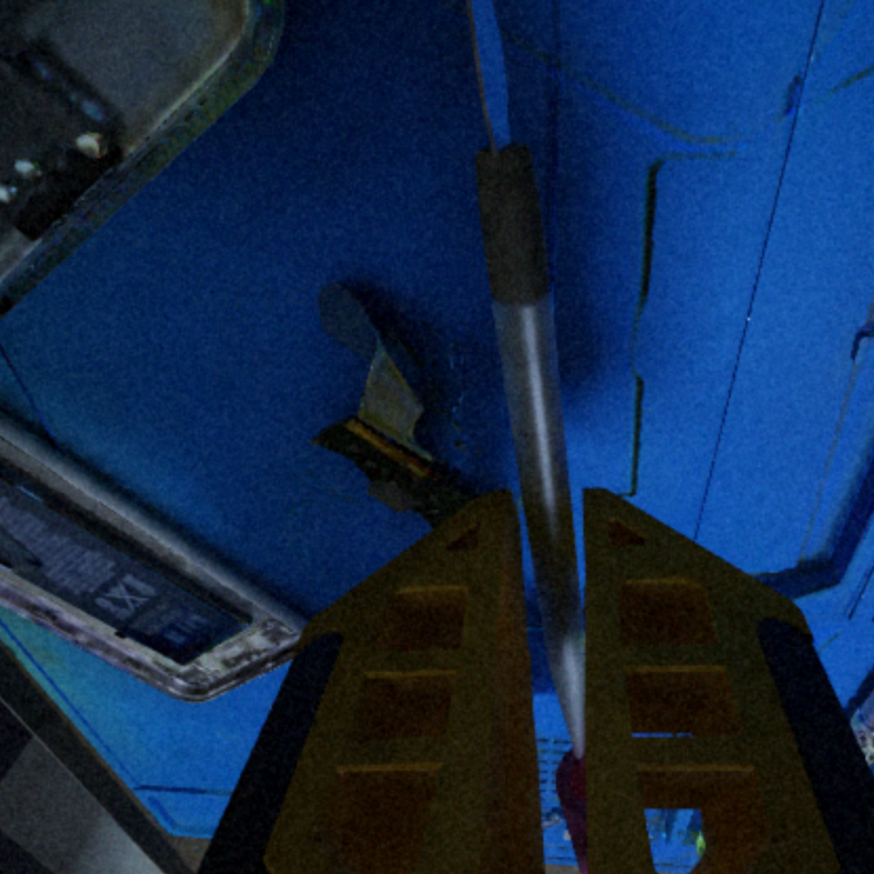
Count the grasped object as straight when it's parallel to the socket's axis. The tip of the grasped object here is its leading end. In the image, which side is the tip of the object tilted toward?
Left
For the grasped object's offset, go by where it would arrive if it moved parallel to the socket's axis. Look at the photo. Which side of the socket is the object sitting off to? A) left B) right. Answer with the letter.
A
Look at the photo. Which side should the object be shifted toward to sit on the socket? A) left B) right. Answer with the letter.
B
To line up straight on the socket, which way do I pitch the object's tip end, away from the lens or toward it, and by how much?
Away from the lens, 2°
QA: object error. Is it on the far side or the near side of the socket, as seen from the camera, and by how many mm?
Far side, 5 mm
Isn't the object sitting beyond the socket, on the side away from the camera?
Yes
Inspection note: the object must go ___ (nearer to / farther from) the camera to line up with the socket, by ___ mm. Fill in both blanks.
Nearer to, 5 mm
